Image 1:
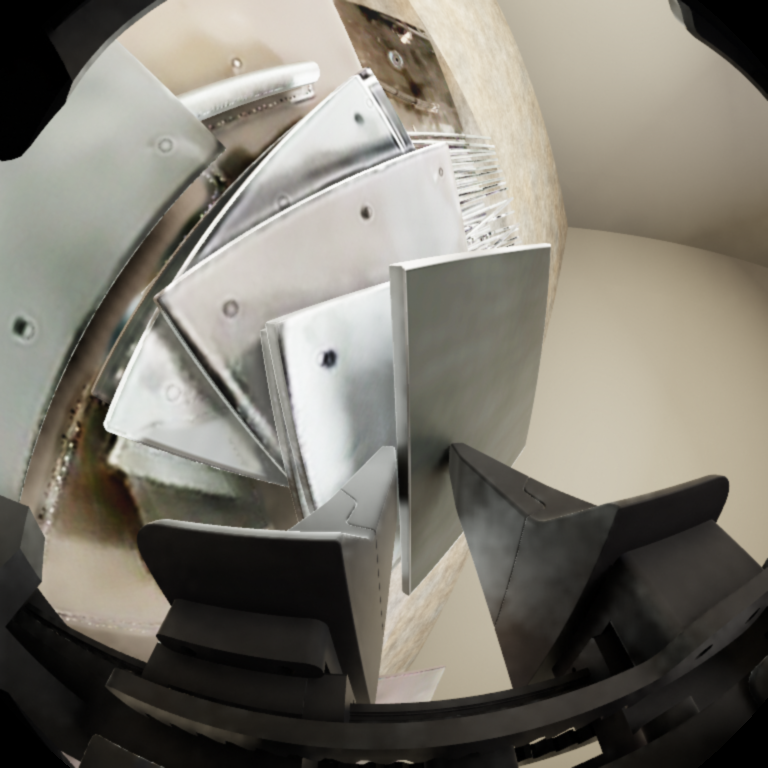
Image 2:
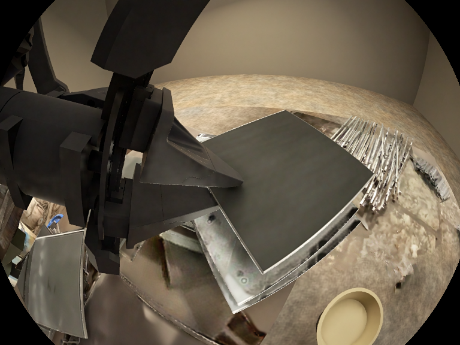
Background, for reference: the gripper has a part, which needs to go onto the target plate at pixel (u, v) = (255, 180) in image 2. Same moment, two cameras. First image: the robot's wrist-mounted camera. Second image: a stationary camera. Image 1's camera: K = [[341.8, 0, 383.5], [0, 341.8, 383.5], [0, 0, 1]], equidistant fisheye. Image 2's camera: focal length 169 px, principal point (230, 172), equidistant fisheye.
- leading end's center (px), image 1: (490, 401)
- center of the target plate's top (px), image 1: (431, 398)
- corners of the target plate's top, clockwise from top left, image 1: (271, 323), (490, 256), (483, 423), (340, 588)
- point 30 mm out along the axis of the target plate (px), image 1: (506, 418)
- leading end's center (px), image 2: (281, 162)
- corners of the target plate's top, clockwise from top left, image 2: (173, 175), (275, 134), (337, 185), (215, 265)
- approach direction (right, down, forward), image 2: [0.06, 0.70, 0.71]
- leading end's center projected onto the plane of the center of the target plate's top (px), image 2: (278, 176)
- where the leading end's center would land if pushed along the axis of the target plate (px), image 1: (454, 392)
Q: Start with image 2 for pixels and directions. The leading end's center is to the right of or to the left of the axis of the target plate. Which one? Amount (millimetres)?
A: 20 mm right
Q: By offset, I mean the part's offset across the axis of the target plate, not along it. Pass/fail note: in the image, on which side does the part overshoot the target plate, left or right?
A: Right
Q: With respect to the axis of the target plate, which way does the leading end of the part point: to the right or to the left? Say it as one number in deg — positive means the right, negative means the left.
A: +2
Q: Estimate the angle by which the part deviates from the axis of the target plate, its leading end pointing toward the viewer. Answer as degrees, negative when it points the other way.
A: -4
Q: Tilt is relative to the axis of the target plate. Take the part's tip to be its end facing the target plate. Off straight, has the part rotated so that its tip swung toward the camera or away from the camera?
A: Away from the camera
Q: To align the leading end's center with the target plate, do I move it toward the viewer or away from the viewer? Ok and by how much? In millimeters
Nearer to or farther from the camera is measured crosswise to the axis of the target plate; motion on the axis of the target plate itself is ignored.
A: 9 mm toward
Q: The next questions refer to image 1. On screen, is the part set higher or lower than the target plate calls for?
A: higher
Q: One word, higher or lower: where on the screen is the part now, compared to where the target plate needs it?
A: higher
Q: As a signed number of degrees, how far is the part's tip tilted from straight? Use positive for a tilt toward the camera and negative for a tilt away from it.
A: -3°
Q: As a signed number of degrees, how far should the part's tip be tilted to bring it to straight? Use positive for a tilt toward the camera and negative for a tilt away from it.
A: +3°
